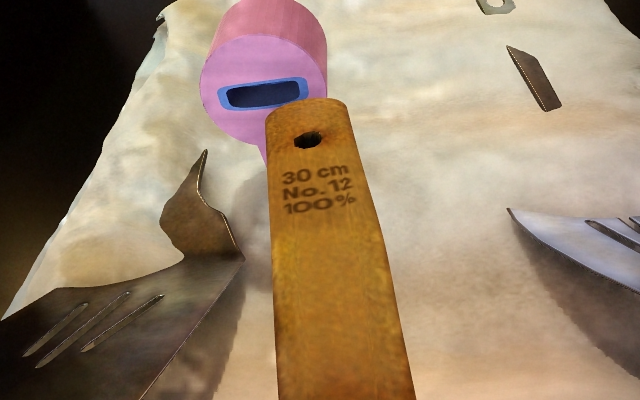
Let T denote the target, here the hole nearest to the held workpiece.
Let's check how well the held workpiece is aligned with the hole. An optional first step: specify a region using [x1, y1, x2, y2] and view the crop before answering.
[100, 0, 490, 390]
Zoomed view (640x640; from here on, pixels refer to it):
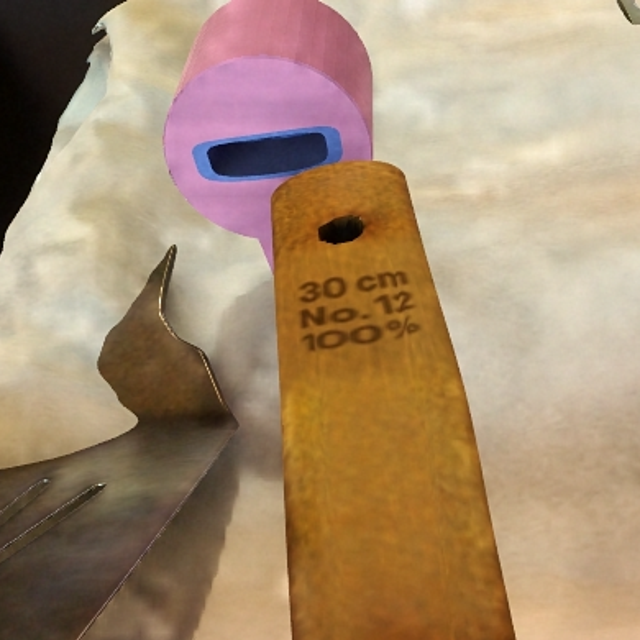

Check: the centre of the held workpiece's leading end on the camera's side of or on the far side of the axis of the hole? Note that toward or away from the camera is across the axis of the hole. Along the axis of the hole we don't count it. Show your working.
Leading end at [336, 180], hole at [268, 156]
Gap along the axis ≈ 19.7 mm
Pushed straight in, it lands at [339, 122]
Its miss has a component of 42.4 px towards the camera
Scale that way ≈ 4.74 px/mm
Offset = 42.4 / 4.74 = 8.9 mm
So: camera's side

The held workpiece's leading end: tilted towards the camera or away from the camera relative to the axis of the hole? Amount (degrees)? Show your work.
If it were straight, the held workpiece would be seen about 32° from end-on
It's seen about 30° from end-on
Its rear end leans 32 - 30 = 2° towards the camera, so its leading end points away from the camera
So: 2° away

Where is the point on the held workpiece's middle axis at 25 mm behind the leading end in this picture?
[350, 265]

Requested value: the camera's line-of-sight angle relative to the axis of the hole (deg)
31

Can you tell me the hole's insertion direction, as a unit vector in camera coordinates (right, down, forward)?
[0.01, -0.66, 0.75]

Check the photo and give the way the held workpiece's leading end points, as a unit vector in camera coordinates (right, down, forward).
[-0.10, -0.63, 0.77]
